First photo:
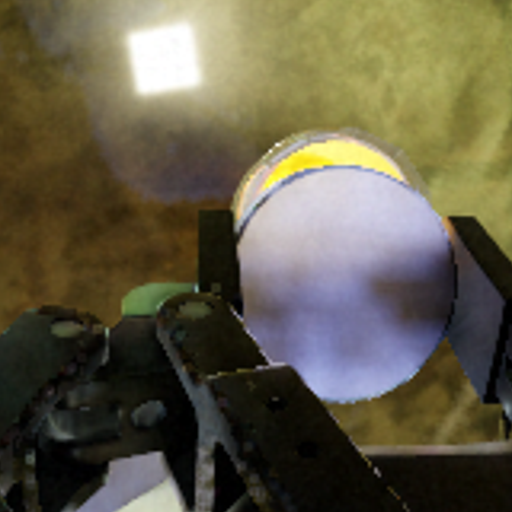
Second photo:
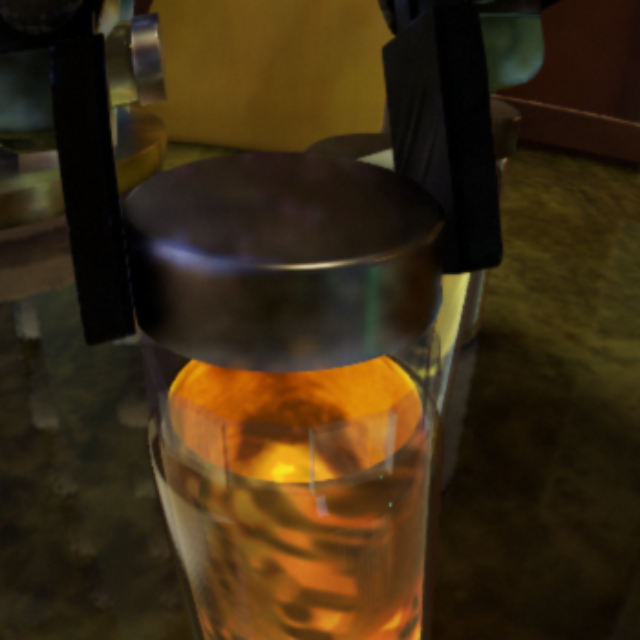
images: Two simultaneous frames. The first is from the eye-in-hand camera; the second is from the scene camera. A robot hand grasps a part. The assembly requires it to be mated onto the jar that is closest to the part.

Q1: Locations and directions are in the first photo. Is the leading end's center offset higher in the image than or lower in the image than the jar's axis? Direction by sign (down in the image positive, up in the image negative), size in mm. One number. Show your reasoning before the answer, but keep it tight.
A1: Leading end at (334, 278), jar at (341, 223)
Gap along the axis ≈ 2.2 mm
Pushed straight on, it lands at (332, 278)
Its miss has a component of 55.4 px down in the image
Scale that way ≈ 4.87 px/mm
Offset = 55.4 / 4.87 = 11.4 mm
Final answer: 11.4

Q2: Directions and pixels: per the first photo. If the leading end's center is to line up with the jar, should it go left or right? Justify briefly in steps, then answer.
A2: Leading end at (334, 278), jar at (341, 223)
Gap along the axis ≈ 2.2 mm
Pushed straight on, it lands at (332, 278)
Its miss has a component of 9.2 px left
Scale that way ≈ 4.85 px/mm
Offset = 9.2 / 4.85 = 1.9 mm
Final answer: right

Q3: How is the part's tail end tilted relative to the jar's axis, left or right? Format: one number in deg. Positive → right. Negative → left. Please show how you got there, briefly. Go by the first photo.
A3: Leading end at (334, 278)
10 mm back along its center line: (340, 280)
If it were straight, that would be at (340, 280)
The difference has a component of 0.7 px right
At about 5.23 px/mm, that's 0.7 / 5.23 = 0.1 mm
Its tail end leans asin(0.1 / 10) = 1° that way, so its leading end points left
Final answer: 1

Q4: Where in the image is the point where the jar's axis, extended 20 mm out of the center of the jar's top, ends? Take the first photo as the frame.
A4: (355, 218)

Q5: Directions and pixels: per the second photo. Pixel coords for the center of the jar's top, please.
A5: (293, 339)

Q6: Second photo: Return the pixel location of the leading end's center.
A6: (284, 284)

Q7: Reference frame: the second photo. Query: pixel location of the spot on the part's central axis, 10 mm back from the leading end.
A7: (286, 217)

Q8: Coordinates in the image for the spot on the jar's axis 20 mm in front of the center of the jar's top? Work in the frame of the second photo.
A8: (300, 192)

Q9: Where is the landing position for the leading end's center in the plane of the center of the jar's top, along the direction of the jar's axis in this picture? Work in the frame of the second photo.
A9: (284, 297)
